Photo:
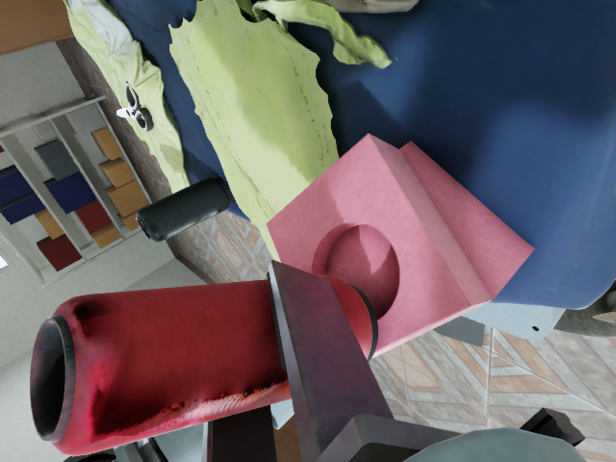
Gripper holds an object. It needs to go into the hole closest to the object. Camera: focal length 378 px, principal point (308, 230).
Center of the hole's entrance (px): (351, 273)
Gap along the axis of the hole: 2.5 mm
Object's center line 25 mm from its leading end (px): (308, 331)
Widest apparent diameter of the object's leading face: 95 px
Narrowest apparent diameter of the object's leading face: 74 px
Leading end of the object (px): (338, 326)
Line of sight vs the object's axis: 37 degrees

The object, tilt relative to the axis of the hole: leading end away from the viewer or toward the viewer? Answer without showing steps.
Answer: Toward

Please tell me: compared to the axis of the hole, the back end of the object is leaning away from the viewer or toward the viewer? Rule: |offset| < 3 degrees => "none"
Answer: none

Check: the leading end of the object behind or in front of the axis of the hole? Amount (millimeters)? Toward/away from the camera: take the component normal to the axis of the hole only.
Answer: Behind, 12.2 mm

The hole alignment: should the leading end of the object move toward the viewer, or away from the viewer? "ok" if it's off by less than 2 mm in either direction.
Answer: Toward

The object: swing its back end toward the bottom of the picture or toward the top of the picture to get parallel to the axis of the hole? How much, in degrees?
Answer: Down, 1 degree
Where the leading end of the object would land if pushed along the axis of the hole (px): (340, 326)
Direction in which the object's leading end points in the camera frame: [0.66, 0.09, 0.75]
